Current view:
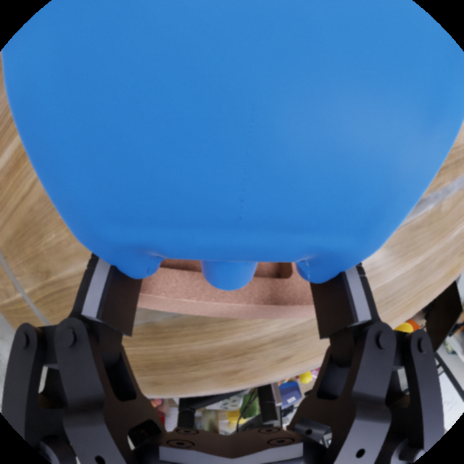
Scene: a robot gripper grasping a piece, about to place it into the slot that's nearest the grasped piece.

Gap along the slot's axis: 31.0 mm
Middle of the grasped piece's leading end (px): x=228, y=267
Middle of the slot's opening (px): x=224, y=254
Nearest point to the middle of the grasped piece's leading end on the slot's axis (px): x=233, y=216
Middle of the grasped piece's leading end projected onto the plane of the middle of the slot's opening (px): x=219, y=297
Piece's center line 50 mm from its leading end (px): x=243, y=128
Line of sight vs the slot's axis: 34°
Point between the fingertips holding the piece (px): x=229, y=238
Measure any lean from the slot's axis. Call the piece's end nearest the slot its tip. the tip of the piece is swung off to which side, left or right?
right
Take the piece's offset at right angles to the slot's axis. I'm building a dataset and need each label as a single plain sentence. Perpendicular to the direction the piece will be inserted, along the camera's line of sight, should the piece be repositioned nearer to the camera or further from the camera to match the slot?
It should be repositioned further from the camera.
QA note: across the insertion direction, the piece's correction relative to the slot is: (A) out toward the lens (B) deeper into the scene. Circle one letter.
B
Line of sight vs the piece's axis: 30°
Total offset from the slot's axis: 25.7 mm
